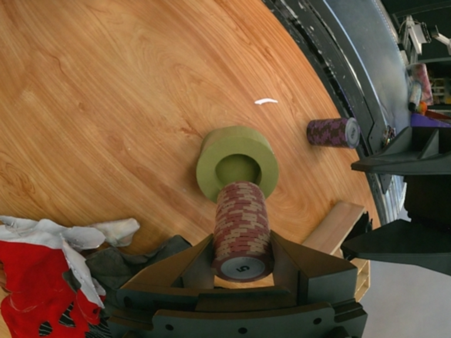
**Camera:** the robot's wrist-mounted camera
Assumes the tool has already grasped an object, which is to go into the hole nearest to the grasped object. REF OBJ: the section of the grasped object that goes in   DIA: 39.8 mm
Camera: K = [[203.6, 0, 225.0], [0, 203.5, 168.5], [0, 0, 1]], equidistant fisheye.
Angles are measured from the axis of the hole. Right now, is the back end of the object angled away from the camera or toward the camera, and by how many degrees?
Away from the camera, 5 degrees
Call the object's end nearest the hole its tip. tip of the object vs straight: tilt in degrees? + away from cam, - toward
-5°
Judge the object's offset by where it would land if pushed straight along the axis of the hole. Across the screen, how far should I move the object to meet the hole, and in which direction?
2.1 mm to the left
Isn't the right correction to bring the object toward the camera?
Yes
